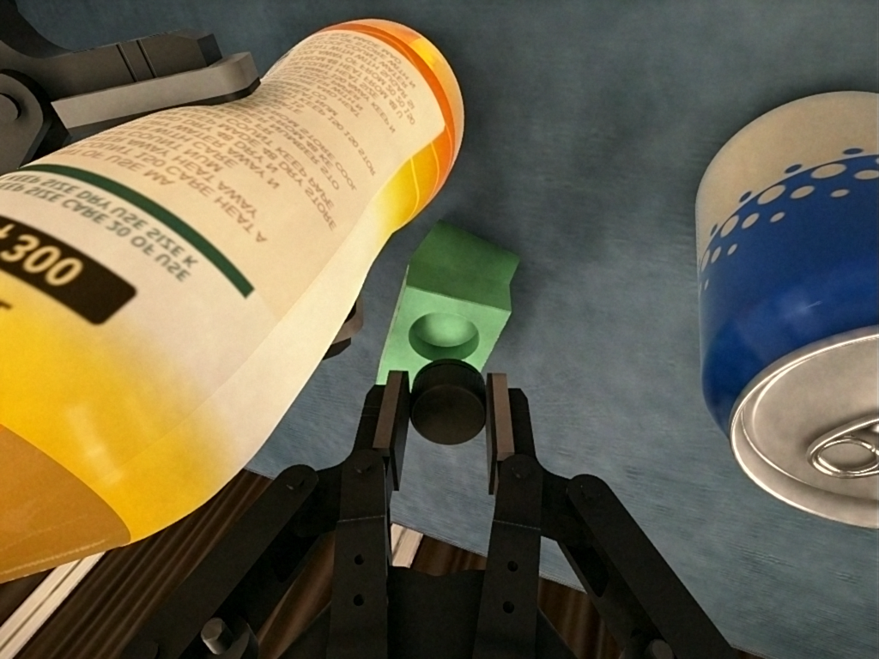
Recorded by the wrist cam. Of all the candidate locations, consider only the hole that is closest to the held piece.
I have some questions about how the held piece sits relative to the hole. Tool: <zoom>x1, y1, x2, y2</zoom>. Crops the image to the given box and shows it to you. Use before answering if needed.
<zoom>370, 290, 550, 470</zoom>
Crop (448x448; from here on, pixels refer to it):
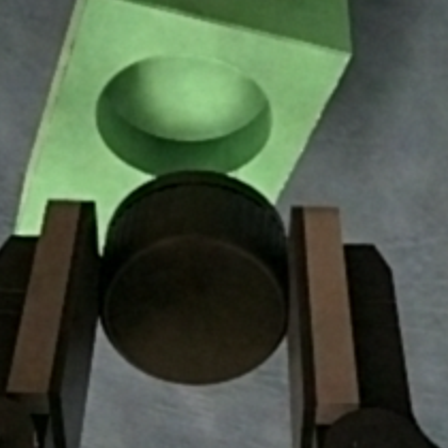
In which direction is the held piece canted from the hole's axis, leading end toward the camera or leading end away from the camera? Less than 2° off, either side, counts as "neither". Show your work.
Leading end at (196, 246)
10 mm back along its center line: (195, 285)
If it were straight, that would be at (193, 297)
The difference has a component of 10.5 px toward the camera
At about 4.09 px/mm, that's 10.5 / 4.09 = 2.6 mm
Its back end leans asin(2.6 / 10) = 15° that way, so its leading end points away from the camera
So: Away
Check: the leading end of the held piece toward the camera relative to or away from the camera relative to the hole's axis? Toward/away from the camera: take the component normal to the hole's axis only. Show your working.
Leading end at (196, 246), hole at (183, 120)
Gap along the axis ≈ 26.9 mm
Pushed straight in, it lands at (201, 127)
Its miss has a component of 6.1 px away from the camera
Scale that way ≈ 4.11 px/mm
Offset = 6.1 / 4.11 = 1.5 mm
So: Away
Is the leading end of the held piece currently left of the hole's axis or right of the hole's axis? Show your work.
Leading end at (196, 246), hole at (183, 120)
Gap along the axis ≈ 26.9 mm
Pushed straight in, it lands at (201, 127)
Its miss has a component of 18.8 px right
Scale that way ≈ 5.75 px/mm
Offset = 18.8 / 5.75 = 3.3 mm
So: Right
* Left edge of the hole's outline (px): (94, 115)
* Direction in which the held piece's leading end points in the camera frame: [0.02, -0.47, 0.88]
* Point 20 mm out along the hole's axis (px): (177, 206)
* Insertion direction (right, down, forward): [0.05, -0.68, 0.73]
